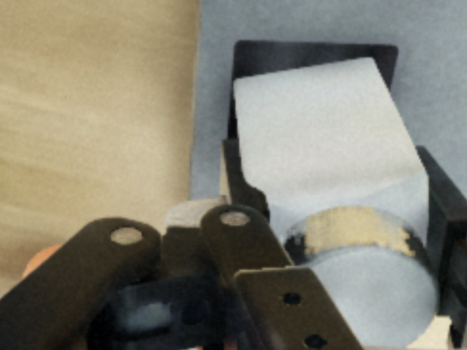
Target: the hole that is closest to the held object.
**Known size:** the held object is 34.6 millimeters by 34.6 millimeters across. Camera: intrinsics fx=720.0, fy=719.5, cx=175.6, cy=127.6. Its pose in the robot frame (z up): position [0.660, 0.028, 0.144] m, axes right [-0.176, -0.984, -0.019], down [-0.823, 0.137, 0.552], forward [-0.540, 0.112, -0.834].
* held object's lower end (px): (308, 124)
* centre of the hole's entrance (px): (306, 112)
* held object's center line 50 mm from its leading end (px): (342, 256)
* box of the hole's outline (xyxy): [224, 39, 400, 176]
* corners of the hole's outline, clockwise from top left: (234, 39), (400, 45), (371, 176), (224, 172)
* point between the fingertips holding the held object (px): (318, 181)
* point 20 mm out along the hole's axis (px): (318, 157)
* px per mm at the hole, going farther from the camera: 3.2
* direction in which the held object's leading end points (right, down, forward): [0.02, -0.54, 0.84]
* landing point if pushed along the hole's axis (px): (307, 119)
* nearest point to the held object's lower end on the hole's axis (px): (308, 116)
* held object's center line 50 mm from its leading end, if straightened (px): (342, 259)
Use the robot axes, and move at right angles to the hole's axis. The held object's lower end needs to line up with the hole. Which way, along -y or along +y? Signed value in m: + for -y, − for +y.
0.0000
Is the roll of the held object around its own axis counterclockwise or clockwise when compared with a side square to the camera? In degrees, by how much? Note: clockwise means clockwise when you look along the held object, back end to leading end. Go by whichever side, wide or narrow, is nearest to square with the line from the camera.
clockwise, 6°
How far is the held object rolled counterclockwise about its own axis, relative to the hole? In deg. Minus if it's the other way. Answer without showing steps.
13
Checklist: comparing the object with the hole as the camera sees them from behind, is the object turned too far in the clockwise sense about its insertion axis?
No
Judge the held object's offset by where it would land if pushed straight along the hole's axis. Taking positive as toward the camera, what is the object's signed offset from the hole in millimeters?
-2.3 mm
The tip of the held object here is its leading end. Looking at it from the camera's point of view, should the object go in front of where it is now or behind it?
front
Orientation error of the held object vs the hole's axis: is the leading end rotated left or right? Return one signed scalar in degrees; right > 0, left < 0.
0
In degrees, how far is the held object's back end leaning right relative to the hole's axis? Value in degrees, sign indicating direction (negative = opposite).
0
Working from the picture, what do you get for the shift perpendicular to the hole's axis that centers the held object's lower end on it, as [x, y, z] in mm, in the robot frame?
[2.3, 0.0, 0.0]
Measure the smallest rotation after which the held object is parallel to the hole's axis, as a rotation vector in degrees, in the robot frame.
[0, -1, 0]
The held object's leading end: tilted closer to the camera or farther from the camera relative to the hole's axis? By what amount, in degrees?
farther, 1°
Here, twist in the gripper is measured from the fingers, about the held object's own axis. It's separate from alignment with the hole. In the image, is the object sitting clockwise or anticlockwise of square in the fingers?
anticlockwise
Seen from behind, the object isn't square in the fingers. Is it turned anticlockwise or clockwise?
anticlockwise
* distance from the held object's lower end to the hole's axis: 0.0023 m
